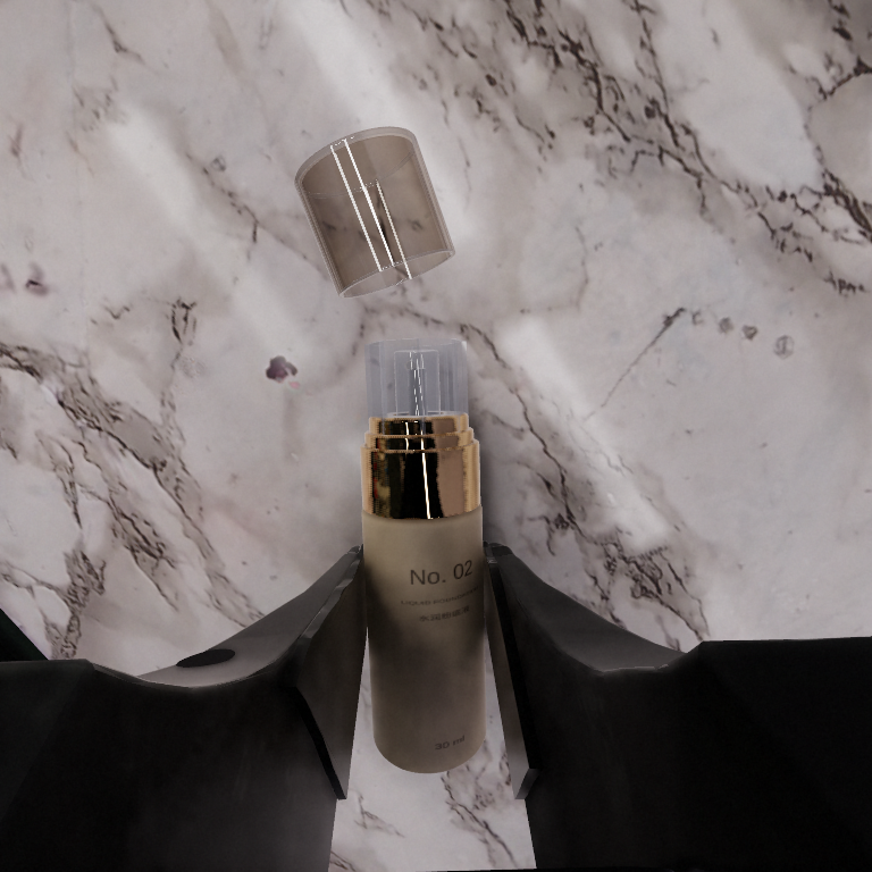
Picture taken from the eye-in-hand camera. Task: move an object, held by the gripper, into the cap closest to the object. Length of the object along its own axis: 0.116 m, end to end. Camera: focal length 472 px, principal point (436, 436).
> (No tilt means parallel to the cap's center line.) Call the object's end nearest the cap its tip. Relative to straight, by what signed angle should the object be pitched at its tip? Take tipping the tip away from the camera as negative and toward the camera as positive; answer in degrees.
+5°
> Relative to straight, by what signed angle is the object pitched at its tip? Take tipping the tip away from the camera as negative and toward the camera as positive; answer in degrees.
-5°
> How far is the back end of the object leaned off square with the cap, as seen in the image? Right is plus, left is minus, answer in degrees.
-19°
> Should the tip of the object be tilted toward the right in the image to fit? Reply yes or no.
no
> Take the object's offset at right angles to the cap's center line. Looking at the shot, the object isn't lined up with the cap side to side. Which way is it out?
Left
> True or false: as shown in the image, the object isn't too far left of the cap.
False
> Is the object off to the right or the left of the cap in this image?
The left
